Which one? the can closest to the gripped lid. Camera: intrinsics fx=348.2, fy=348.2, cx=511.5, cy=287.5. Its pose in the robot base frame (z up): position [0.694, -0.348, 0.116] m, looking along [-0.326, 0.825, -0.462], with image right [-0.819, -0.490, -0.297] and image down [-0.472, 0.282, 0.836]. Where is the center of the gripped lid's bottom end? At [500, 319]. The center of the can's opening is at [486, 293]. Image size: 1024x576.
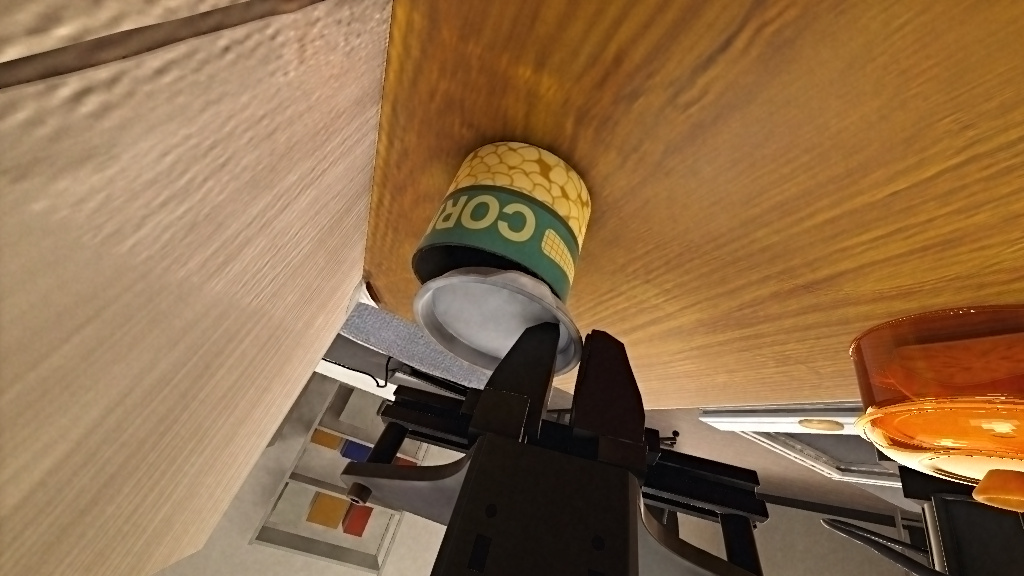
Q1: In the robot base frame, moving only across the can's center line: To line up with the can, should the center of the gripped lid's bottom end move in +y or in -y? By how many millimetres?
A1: +y, 3.5 mm
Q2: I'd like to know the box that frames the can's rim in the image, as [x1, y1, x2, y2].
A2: [414, 245, 560, 328]
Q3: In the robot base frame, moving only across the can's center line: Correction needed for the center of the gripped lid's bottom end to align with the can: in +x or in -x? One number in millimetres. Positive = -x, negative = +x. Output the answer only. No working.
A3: -8.4
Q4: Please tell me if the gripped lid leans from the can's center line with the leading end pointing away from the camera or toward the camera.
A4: away
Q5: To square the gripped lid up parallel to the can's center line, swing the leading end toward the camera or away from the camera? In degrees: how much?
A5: toward, 11 degrees
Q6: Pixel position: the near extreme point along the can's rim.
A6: [497, 254]
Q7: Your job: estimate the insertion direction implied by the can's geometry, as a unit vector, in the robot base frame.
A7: [0.00, 0.00, -1.00]
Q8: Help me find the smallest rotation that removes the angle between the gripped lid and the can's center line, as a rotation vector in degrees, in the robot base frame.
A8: [-10, -4, 0]
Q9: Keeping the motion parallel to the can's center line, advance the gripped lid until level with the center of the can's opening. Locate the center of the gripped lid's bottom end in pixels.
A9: [507, 300]
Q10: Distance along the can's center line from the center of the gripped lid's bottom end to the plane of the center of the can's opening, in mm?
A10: 8.6 mm
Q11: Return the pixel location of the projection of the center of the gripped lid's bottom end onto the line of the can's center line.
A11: [479, 311]
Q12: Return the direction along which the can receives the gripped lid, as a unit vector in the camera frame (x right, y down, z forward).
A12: [0.30, -0.84, 0.46]
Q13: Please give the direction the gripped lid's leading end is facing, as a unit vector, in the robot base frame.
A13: [-0.07, 0.17, -0.98]
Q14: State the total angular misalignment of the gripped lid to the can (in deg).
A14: 11 degrees
